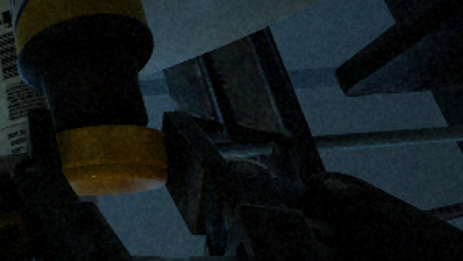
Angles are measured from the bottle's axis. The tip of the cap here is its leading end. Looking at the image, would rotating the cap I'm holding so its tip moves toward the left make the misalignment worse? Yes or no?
No

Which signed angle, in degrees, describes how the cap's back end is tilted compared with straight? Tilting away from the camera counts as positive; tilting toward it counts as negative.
+6°

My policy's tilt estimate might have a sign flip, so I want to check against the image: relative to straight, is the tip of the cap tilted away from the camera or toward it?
The tip is tilted toward the camera.

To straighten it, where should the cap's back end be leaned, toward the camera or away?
It should be leaned toward the camera.
